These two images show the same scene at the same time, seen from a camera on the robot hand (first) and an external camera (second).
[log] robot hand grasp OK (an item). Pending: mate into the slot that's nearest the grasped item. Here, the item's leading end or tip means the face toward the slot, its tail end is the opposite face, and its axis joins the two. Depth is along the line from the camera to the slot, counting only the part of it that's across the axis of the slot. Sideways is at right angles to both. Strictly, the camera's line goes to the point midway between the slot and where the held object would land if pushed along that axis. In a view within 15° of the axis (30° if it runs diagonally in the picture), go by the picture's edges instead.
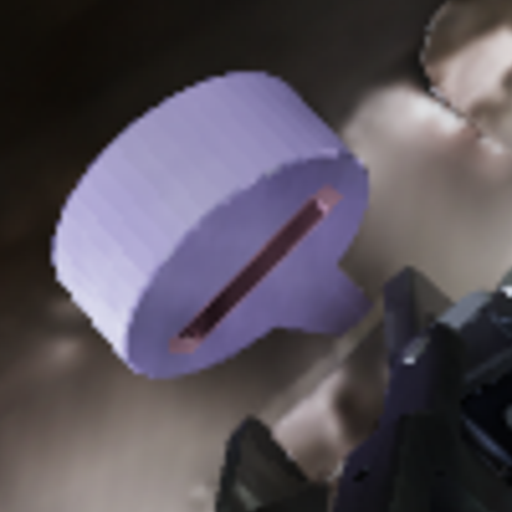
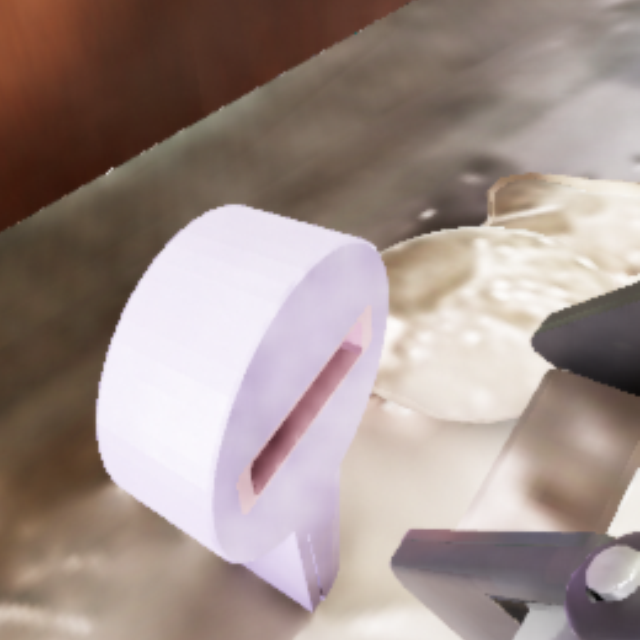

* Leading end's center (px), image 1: (341, 368)
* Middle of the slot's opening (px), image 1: (254, 272)
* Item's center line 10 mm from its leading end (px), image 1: (373, 407)
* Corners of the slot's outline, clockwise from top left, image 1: (313, 197), (329, 209), (199, 342), (177, 336)
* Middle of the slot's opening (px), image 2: (311, 404)
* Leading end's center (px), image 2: (494, 469)
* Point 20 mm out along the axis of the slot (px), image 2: (430, 459)
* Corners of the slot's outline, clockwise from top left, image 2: (362, 316), (363, 351), (255, 499), (249, 466)
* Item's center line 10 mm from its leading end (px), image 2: (575, 509)
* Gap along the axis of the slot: 28.5 mm
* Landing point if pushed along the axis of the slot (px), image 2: (312, 388)
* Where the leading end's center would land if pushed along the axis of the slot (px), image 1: (250, 265)

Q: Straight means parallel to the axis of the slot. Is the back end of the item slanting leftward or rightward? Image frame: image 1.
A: It slants leftward.

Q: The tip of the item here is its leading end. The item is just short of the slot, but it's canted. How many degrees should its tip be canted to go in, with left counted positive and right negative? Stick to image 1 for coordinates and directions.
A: +2°

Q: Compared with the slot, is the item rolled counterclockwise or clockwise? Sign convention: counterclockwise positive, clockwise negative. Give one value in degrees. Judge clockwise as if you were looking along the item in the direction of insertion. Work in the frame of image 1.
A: +9

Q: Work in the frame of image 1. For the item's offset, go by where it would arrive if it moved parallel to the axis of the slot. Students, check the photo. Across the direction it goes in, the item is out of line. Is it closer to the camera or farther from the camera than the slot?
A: Closer

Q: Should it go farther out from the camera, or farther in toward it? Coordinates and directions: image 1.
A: Farther out from the camera, 3.6 mm.
